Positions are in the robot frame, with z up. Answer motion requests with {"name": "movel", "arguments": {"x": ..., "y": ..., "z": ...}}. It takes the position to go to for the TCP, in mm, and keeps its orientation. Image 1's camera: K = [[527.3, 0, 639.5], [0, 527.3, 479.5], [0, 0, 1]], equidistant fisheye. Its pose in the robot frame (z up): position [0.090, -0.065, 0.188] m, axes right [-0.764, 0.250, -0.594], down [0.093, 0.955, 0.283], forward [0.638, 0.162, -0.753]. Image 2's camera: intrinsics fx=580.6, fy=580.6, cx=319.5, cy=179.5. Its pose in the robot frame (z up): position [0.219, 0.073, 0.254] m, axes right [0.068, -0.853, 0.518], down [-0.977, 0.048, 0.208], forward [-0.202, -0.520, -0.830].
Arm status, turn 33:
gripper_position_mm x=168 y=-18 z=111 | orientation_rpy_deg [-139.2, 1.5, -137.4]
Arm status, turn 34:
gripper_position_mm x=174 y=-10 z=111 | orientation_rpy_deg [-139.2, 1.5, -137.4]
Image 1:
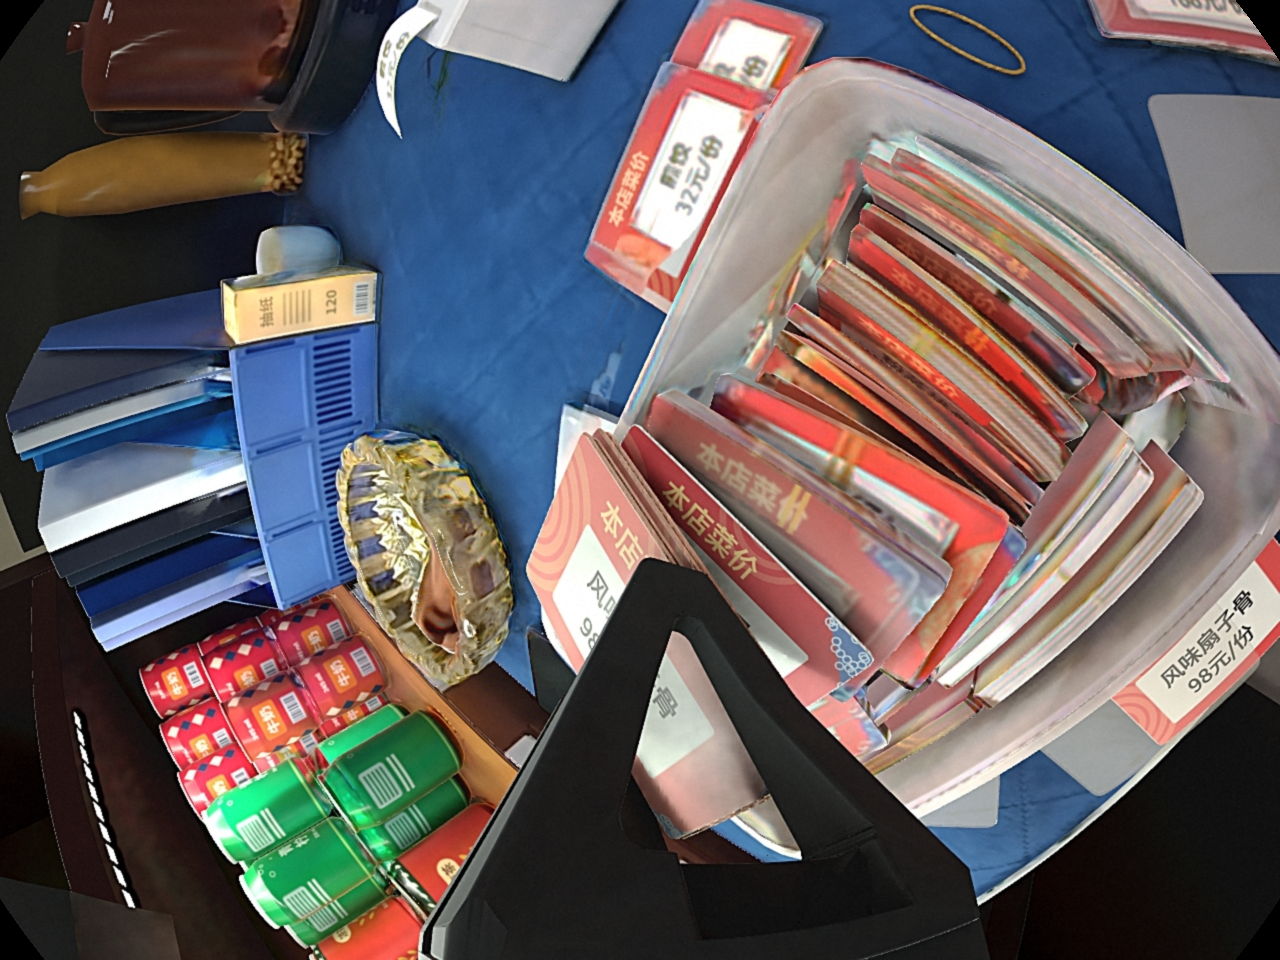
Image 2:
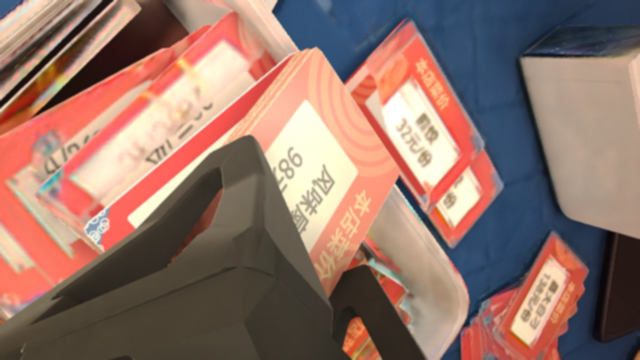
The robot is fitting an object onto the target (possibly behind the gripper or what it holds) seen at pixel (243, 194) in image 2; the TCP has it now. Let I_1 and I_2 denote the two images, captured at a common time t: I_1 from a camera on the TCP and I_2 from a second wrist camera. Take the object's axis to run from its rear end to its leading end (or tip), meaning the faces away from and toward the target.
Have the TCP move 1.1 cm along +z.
{"name": "movel", "arguments": {"x": 174, "y": -10, "z": 122}}
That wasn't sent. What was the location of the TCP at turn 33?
x=168 y=-18 z=111
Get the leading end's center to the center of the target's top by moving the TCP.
{"name": "movel", "arguments": {"x": 175, "y": -10, "z": 87}}
